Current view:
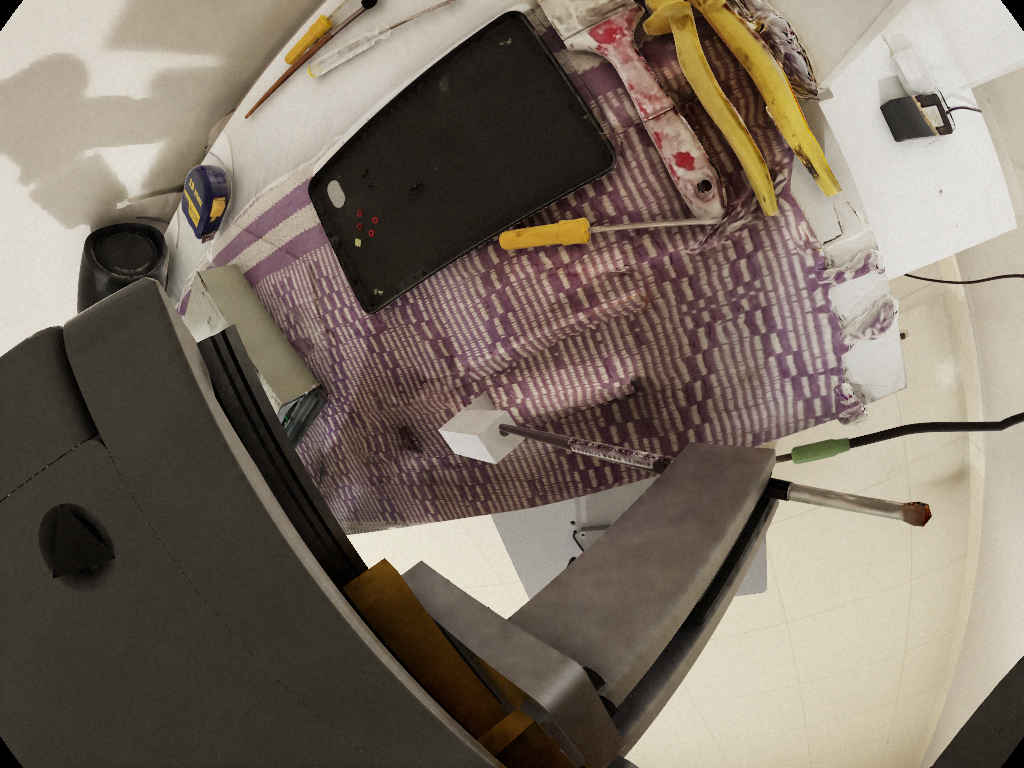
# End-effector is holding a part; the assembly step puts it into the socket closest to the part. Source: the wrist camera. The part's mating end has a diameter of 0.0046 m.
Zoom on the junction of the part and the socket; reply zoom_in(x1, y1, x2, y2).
zoom_in(430, 380, 530, 480)
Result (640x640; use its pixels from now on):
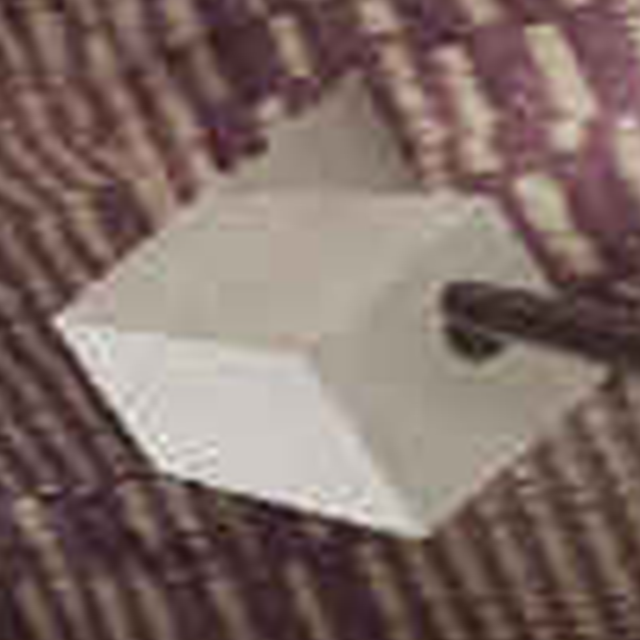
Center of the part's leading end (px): (451, 298)
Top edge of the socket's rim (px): (482, 288)

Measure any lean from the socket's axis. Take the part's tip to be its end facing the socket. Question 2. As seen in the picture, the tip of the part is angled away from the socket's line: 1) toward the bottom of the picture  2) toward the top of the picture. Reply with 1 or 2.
2

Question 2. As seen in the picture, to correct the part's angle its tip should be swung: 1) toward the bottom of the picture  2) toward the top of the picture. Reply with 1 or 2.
1
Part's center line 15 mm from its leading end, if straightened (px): (551, 306)
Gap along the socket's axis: 1.08 cm
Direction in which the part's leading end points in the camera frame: [-0.53, -0.04, 0.85]
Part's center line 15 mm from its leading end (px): (562, 326)
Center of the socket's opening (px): (479, 323)
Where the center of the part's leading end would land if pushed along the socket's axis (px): (387, 293)
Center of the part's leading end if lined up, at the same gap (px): (546, 330)

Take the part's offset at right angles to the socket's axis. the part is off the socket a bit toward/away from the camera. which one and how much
toward, 8.2 mm

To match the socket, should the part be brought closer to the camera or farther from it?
Farther
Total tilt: 6°
